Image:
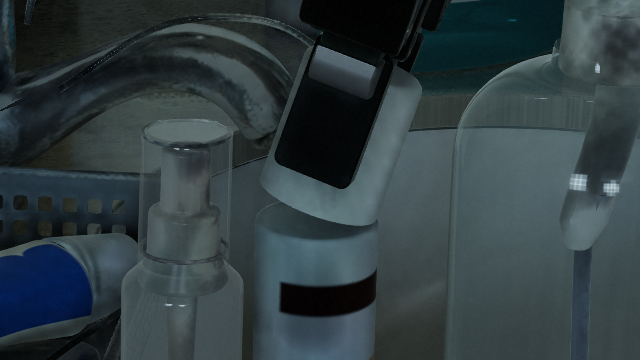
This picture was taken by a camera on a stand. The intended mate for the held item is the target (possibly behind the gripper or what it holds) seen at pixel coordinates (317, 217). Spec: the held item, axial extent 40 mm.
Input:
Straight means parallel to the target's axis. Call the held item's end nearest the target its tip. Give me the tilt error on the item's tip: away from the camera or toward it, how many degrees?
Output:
Toward the camera, 2°

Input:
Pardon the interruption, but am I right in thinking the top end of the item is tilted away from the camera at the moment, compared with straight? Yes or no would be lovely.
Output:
Yes

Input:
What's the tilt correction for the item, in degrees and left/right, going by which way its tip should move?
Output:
17° right

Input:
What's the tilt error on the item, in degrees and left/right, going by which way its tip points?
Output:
17° left

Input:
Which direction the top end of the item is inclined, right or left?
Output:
It is inclined to the right.
